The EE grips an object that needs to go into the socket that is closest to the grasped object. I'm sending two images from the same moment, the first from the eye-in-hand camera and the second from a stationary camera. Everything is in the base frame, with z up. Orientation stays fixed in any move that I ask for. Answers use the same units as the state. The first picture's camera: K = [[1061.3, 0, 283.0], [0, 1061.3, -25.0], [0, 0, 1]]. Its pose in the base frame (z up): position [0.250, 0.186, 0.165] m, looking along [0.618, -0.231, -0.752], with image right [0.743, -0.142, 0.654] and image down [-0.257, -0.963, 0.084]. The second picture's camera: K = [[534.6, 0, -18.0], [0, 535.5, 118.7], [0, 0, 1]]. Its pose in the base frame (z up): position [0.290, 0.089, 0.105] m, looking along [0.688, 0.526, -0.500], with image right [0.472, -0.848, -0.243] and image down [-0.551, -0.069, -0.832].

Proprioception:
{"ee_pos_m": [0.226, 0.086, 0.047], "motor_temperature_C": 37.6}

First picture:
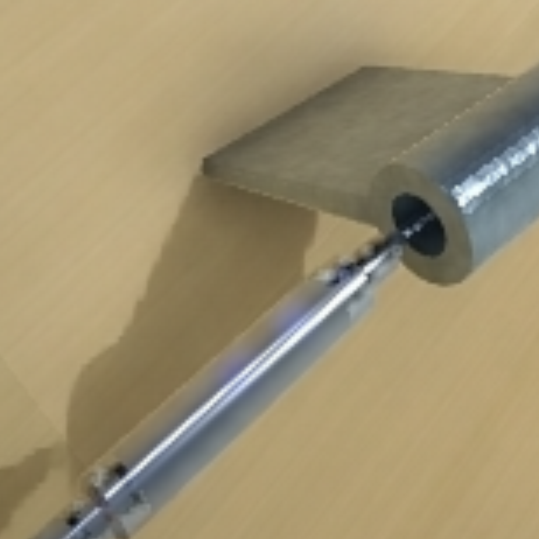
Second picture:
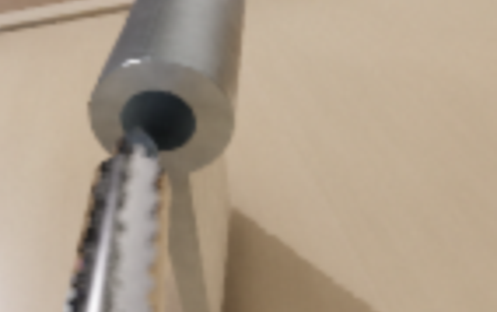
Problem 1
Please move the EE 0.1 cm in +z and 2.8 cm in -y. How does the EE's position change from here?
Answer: [0.000, -0.028, 0.001]
